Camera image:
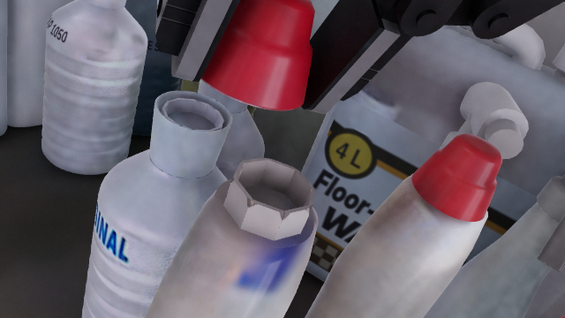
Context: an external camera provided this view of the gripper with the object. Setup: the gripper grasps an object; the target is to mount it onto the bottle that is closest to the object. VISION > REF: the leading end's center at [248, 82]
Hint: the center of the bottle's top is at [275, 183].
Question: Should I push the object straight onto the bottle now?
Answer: No. Swing the object's upper end 4° to the near side, pivoting on its leading end. Move the object 18.3 mm right and 4.7 mm to the near side. Then push it straight on.
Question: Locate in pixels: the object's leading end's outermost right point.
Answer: [302, 104]
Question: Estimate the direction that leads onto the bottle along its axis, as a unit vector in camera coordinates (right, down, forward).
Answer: [-0.32, 0.79, 0.52]
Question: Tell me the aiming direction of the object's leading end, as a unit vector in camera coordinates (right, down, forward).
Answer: [-0.36, 0.82, 0.45]
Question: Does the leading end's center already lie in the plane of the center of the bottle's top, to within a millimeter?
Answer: No
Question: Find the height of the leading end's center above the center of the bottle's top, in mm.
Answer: 27.8 mm
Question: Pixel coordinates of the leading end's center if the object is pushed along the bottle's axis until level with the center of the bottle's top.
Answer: [225, 156]
